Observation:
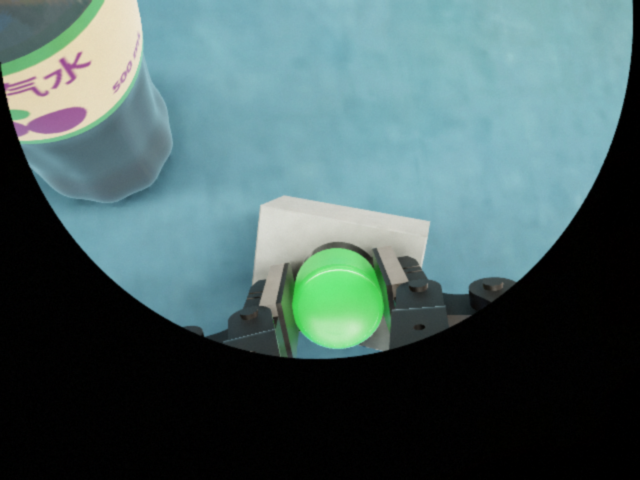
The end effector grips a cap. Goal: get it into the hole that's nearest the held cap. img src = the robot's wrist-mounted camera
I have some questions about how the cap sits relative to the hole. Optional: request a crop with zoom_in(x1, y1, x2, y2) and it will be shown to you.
zoom_in(260, 200, 430, 370)
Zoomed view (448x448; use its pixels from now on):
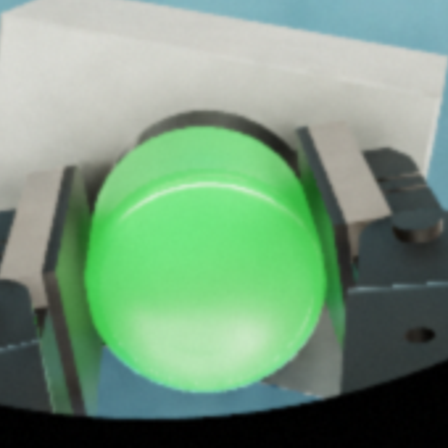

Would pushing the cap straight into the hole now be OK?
Not yet. Tilt the cap's tail end 14° left and 4° up in the image, pivoting on its leading end. Then guide it straight in.

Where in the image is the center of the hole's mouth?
[210, 218]

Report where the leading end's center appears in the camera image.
[201, 231]

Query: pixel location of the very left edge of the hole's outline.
[104, 210]

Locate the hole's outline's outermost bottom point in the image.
[209, 322]

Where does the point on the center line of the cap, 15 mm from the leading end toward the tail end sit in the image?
[204, 275]

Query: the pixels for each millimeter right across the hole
6.8

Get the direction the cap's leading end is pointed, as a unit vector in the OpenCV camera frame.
[0.01, -0.28, 0.96]

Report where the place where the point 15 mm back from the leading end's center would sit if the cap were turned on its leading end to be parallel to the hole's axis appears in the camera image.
[177, 267]

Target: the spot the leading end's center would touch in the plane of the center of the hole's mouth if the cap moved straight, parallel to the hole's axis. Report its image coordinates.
[211, 217]
